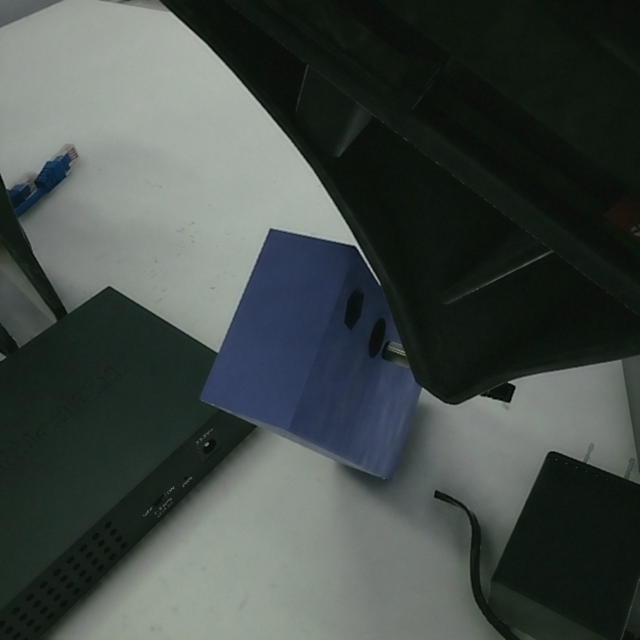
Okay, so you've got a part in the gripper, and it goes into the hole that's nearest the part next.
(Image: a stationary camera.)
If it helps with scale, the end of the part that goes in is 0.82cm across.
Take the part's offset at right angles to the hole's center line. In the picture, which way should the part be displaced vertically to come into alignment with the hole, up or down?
Up
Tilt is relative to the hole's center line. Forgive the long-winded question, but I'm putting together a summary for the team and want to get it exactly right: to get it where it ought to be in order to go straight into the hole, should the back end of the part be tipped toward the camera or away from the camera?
Toward
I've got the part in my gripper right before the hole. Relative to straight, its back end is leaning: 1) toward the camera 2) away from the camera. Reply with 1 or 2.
2
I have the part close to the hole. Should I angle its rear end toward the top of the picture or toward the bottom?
Top
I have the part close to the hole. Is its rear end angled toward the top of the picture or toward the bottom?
Bottom
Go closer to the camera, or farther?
Farther.
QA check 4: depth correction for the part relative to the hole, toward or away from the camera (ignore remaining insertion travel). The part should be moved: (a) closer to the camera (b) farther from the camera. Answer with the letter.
b
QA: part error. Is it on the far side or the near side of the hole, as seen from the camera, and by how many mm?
Near side, 1.4 mm
